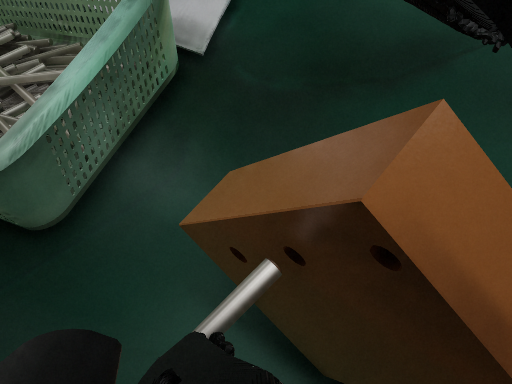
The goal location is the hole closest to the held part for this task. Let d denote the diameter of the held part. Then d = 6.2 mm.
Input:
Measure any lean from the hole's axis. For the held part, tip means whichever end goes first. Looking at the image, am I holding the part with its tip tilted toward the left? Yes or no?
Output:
No
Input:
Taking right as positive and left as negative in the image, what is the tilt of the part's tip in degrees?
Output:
5°
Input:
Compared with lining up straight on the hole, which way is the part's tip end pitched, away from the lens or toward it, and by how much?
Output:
Toward the lens, 10°
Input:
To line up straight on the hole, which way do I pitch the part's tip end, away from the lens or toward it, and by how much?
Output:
Away from the lens, 10°
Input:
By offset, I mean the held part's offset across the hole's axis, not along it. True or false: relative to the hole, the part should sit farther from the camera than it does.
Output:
True
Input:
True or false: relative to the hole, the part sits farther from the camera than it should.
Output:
False
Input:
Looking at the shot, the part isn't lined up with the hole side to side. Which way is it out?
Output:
Left
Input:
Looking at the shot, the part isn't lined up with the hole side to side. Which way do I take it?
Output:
Right
